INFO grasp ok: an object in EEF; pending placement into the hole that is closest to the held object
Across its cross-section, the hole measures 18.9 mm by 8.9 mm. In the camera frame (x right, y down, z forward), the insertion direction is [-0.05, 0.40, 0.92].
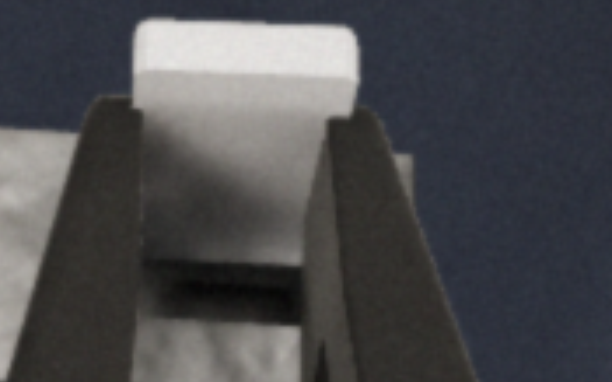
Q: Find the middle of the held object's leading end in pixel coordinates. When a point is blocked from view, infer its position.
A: (220, 237)
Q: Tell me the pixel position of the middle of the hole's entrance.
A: (205, 265)
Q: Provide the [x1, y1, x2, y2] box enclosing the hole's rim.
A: [78, 202, 328, 328]
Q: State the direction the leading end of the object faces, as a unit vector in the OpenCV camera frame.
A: [0.00, 0.48, 0.88]
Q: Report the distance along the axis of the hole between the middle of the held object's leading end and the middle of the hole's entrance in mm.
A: 2.1 mm
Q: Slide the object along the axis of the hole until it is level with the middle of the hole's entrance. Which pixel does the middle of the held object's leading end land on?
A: (217, 247)
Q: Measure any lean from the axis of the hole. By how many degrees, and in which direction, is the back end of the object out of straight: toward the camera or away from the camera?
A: 4°, away from the camera
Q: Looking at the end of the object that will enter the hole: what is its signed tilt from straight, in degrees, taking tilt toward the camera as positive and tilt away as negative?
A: 4°
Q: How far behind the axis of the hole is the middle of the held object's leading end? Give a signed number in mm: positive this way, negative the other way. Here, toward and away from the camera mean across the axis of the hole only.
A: 1.7
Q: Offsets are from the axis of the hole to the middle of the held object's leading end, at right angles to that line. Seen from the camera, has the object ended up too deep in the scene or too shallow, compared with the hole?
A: Too deep
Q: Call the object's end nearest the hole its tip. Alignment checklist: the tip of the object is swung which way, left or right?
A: right
